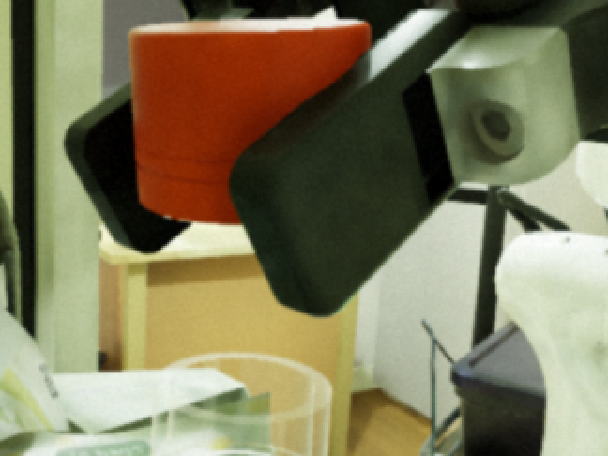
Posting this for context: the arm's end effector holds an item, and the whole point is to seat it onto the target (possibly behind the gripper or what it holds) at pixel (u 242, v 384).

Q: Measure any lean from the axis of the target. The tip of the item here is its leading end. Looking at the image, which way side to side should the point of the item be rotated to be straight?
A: Left
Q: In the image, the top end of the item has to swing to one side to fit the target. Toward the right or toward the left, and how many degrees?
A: Toward the right, 5°
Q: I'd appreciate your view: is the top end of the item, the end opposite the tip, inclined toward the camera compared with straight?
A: Yes
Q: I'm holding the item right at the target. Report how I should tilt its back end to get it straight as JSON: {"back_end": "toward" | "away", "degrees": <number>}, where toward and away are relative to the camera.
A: {"back_end": "away", "degrees": 5}
